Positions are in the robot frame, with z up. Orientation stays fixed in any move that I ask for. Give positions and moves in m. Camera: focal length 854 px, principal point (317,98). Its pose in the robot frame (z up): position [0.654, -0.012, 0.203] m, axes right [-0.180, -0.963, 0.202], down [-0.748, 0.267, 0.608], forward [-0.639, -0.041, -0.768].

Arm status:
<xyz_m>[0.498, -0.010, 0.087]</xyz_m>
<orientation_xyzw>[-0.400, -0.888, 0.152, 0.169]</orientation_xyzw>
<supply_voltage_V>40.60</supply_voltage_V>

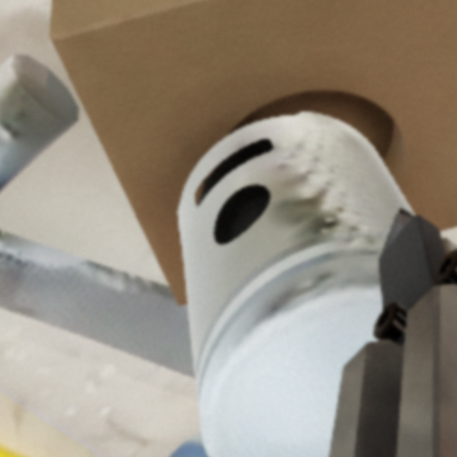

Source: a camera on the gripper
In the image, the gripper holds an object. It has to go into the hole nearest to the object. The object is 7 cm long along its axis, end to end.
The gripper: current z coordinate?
0.087

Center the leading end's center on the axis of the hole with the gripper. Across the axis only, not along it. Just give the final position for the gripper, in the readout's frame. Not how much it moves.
[0.487, -0.019, 0.087]
